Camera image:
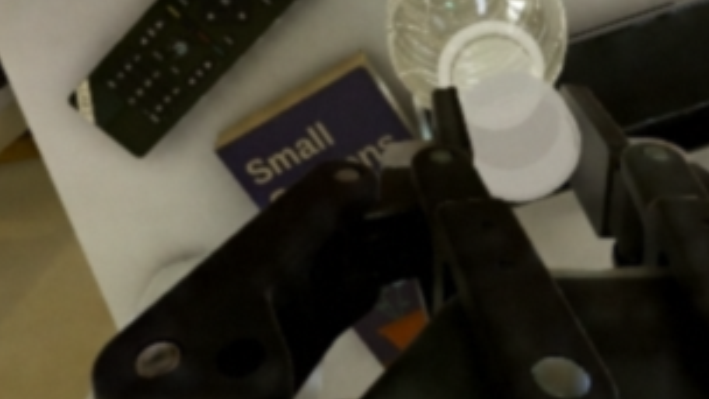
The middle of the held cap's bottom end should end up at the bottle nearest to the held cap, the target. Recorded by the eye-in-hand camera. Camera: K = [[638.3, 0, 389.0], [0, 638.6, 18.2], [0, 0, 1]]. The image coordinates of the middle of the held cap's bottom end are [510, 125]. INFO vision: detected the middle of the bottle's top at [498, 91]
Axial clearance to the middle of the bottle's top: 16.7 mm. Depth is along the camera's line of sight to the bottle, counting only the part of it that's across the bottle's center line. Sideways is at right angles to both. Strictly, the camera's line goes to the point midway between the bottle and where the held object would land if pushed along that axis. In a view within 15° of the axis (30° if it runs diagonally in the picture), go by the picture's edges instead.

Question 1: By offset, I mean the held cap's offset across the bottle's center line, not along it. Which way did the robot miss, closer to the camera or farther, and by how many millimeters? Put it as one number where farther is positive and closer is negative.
+2 mm
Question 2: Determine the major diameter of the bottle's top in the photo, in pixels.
87 px
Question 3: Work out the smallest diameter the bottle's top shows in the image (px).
78 px
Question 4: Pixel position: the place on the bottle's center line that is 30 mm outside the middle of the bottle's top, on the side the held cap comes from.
[518, 142]
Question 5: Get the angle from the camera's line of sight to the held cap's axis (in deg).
27.6°
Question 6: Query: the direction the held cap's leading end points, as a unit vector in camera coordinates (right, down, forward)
[0.00, -0.28, 0.96]
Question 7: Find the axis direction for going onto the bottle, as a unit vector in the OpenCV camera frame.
[0.00, -0.29, 0.96]
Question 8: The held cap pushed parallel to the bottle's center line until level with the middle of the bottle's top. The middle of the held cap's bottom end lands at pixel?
[500, 98]
